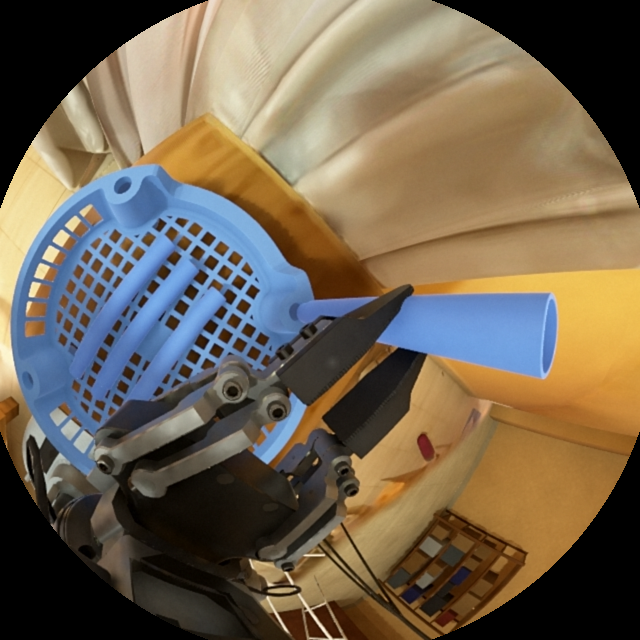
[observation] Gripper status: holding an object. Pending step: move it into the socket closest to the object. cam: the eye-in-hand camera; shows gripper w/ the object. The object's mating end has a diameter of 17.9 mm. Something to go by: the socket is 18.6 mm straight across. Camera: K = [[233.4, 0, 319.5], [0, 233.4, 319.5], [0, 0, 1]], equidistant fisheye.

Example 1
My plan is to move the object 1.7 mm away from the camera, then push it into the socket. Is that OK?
No. That move goes the wrong way. Tilt the object's rear end 6° away from the camera, pivoting on its leading end. Shift the object 1.7 mm towards the camera. Then push it straight in.
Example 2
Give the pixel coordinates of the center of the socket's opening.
[298, 312]
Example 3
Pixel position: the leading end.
[306, 312]
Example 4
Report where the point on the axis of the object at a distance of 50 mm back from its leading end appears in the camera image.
[329, 314]
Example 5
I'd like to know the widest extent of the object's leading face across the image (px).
20 px
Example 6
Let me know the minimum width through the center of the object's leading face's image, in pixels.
19 px
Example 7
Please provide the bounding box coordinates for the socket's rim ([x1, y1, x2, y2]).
[289, 302, 307, 321]
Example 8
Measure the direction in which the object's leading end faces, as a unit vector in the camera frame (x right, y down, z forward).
[-0.37, -0.06, 0.93]
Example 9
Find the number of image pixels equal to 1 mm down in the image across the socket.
1.1
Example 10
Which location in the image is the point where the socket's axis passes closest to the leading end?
[304, 312]
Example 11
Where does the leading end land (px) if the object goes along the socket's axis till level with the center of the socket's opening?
[300, 312]
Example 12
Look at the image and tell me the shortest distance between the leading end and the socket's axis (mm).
1.8 mm
